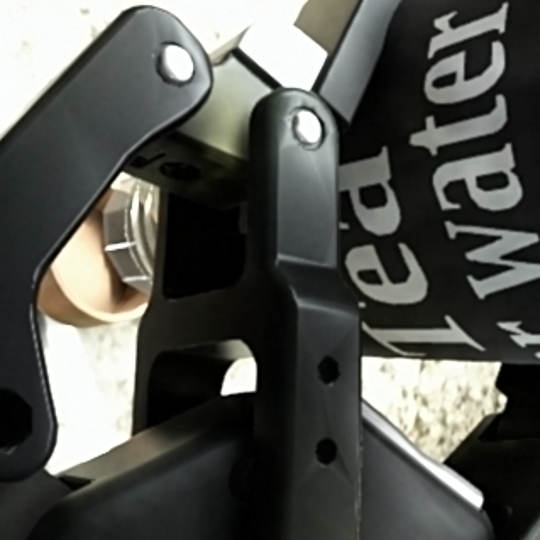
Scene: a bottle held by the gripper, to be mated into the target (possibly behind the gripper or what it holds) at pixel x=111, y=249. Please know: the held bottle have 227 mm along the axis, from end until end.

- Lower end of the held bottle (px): [165, 230]
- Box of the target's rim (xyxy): [54, 187, 164, 313]
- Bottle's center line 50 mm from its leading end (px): [259, 211]
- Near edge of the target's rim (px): [57, 268]
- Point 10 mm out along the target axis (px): [128, 243]
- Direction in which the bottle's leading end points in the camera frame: [-0.47, 0.13, 0.87]
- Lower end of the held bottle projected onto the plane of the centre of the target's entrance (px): [112, 248]

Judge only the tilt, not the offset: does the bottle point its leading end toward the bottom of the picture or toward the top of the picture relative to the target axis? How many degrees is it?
Up, 3.9 degrees

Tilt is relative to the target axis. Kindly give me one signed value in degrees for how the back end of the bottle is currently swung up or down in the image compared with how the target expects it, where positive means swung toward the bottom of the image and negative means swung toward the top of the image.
+3.9°

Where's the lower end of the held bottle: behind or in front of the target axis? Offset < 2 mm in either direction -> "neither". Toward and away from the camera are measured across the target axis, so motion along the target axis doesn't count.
neither

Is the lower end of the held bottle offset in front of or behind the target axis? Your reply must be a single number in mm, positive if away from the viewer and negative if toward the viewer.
1

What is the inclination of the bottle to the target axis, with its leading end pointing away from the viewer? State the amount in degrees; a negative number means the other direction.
10.3

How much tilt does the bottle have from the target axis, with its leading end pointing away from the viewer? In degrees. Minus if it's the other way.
10.3

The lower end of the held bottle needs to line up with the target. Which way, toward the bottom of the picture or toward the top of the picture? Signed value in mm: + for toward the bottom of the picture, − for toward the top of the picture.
0
